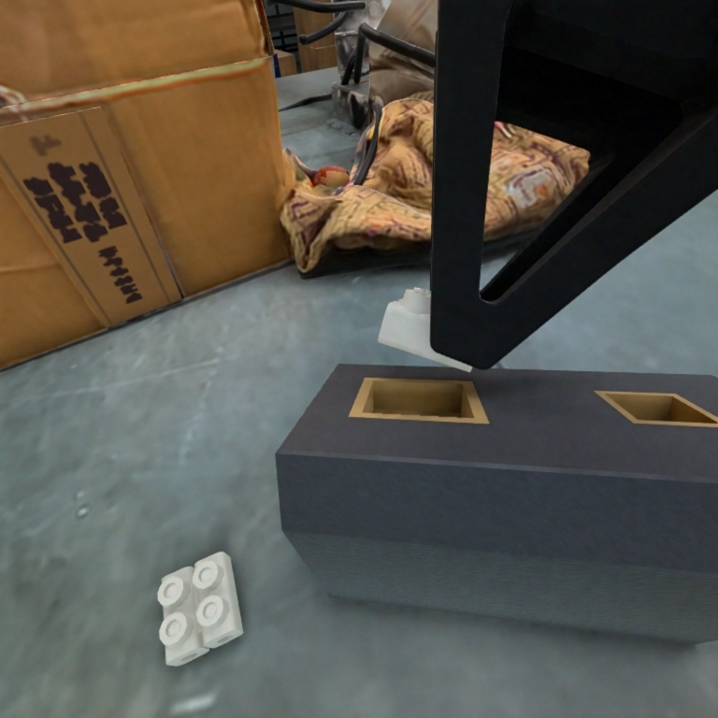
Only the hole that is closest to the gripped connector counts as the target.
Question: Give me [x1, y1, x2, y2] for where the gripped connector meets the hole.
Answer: [300, 270, 530, 500]
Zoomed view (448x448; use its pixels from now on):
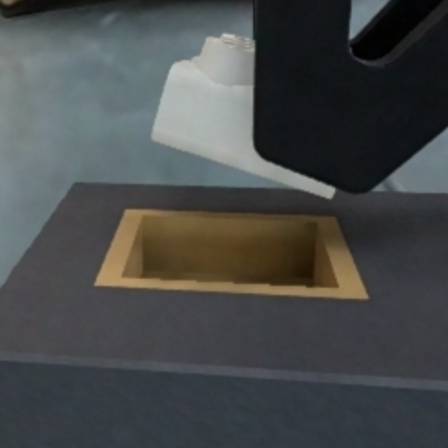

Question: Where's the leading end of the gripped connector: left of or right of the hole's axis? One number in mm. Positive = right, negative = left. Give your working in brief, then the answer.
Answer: Leading end at (248, 156), hole at (228, 247)
Gap along the axis ≈ 9.5 mm
Pushed straight in, it lands at (246, 221)
Its miss has a component of 17.4 px right
Scale that way ≈ 7.51 px/mm
Offset = 17.4 / 7.51 = 2.3 mm
Final answer: 2.3

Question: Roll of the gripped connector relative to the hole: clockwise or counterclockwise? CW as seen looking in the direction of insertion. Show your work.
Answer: Across its leading end, its midline runs from (168, 130) to (333, 184)
Matched to the hole, that would run from (166, 133) to (332, 180)
So it's rolled about 10° clockwise
Final answer: Clockwise

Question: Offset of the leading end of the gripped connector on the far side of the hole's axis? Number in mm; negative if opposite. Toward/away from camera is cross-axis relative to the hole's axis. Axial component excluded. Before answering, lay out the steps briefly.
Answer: Leading end at (248, 156), hole at (228, 247)
Gap along the axis ≈ 9.5 mm
Pushed straight in, it lands at (246, 221)
Its miss has a component of 26.6 px farther from the camera
Scale that way ≈ 2.63 px/mm
Offset = 26.6 / 2.63 = 10.1 mm
Final answer: 10.1

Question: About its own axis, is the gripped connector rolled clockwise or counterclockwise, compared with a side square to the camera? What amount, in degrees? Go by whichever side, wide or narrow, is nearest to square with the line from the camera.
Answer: Clockwise, 4°

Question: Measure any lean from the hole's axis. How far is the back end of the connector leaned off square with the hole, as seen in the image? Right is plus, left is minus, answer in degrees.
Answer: 15°
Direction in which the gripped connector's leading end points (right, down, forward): [-0.24, 0.92, 0.30]
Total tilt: 15°
